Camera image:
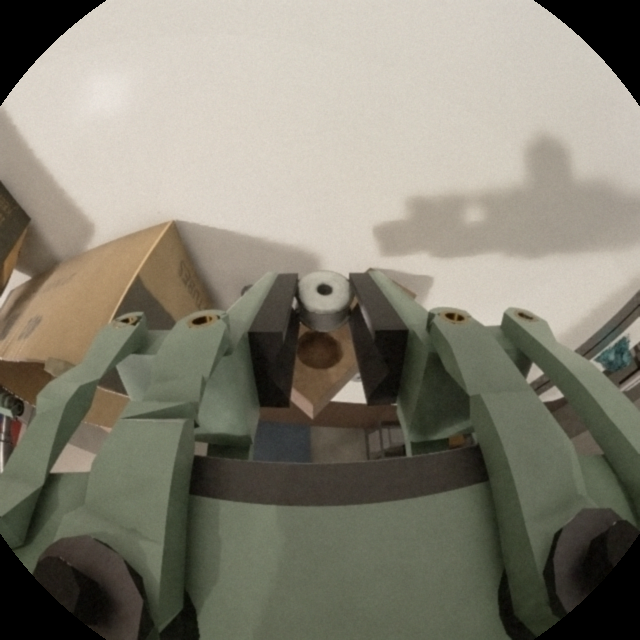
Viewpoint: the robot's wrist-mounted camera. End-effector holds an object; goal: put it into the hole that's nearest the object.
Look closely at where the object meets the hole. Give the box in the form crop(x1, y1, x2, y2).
crop(270, 240, 440, 410)
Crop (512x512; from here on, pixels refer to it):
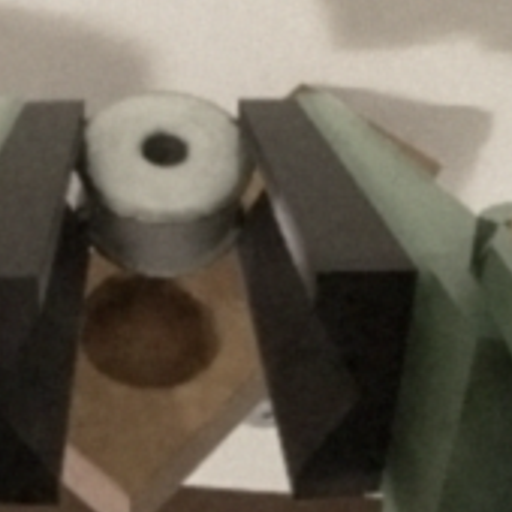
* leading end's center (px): (160, 211)
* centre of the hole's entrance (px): (150, 325)
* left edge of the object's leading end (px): (76, 205)
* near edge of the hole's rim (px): (146, 389)
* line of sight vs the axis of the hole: 33 degrees
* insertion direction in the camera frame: [-0.03, 0.63, 0.78]
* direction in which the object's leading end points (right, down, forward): [-0.03, 0.61, 0.79]
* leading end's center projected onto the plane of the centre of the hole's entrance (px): (152, 339)
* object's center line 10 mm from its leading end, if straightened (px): (163, 156)
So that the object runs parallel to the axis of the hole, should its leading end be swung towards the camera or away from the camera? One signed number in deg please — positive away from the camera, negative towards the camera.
-1
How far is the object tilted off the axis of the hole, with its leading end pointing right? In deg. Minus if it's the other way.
0
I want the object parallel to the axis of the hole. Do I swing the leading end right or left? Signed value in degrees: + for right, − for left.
0
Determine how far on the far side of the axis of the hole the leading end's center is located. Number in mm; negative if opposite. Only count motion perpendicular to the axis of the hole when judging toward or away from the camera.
-3
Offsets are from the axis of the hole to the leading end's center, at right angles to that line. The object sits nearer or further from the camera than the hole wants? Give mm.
Nearer, 3 mm.
